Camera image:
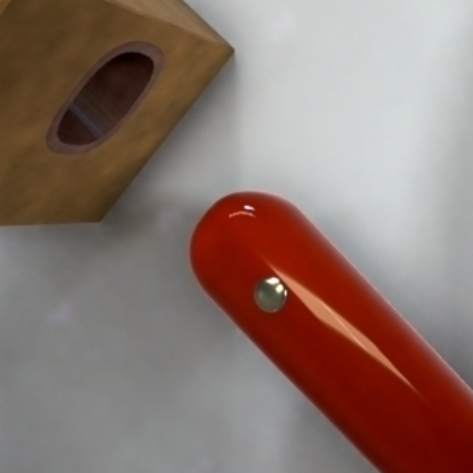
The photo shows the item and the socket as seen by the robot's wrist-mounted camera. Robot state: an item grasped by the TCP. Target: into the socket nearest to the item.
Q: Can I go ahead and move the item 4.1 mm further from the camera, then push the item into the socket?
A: Yes. It's already straight, so go ahead.
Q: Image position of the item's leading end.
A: [213, 209]
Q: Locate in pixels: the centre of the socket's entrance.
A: [106, 99]
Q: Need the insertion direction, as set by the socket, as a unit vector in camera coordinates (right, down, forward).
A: [-0.71, -0.68, 0.18]
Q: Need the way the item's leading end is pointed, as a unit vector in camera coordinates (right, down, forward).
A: [-0.71, -0.68, 0.19]
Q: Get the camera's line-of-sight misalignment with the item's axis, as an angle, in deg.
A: 69 degrees
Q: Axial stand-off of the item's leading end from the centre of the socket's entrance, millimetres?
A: 26.9 mm
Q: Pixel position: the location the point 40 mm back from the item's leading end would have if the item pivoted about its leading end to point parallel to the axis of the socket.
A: [407, 406]
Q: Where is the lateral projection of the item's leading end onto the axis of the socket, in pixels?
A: [221, 215]
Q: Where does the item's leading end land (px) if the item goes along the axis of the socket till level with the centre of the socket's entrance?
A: [95, 90]
